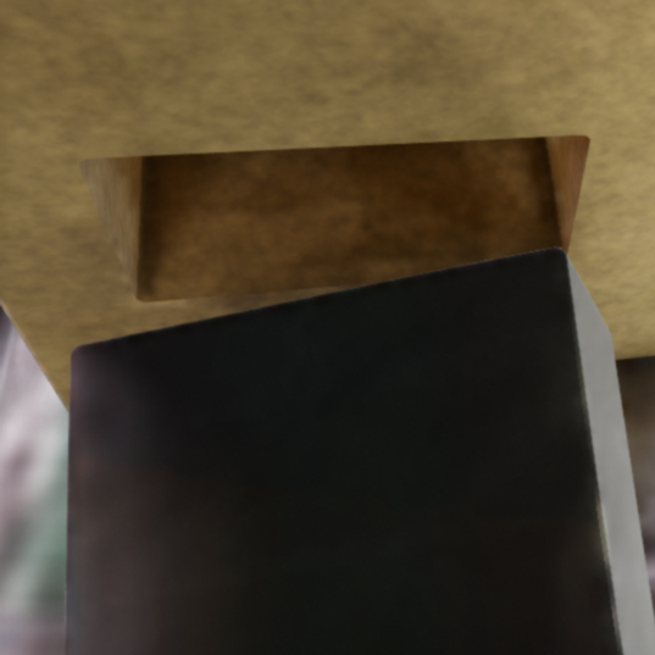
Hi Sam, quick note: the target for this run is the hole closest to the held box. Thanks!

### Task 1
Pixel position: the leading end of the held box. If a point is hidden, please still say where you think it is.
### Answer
x=370, y=334
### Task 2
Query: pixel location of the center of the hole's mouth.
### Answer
x=358, y=221
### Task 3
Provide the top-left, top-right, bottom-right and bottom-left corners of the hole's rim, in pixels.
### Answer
x=76, y=159, x=594, y=134, x=564, y=267, x=136, y=303
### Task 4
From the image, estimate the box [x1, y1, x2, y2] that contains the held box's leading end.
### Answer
[65, 236, 610, 416]
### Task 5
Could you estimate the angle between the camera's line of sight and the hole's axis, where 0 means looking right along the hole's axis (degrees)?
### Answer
60.2
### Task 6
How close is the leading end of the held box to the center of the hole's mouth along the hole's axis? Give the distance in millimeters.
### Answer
13.3 mm
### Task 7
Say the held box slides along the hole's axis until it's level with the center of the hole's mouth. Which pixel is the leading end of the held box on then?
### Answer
x=363, y=228
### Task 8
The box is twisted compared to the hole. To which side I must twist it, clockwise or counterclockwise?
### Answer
Clockwise
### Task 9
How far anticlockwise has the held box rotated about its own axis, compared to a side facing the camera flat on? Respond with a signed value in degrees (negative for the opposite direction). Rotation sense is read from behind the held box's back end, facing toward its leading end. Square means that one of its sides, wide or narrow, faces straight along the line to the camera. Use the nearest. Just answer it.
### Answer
16.7
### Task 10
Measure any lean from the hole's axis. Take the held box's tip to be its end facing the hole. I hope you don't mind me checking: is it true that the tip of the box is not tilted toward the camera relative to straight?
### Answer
No
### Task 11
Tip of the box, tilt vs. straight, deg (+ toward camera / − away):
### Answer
4.2°
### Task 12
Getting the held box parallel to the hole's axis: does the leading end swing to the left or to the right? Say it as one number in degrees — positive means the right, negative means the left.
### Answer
0.8
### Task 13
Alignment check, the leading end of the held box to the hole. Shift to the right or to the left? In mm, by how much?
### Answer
0.5 mm left
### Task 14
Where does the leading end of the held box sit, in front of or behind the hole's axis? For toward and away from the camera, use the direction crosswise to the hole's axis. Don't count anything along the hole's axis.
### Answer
behind
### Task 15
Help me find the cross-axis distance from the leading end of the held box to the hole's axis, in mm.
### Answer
1.8
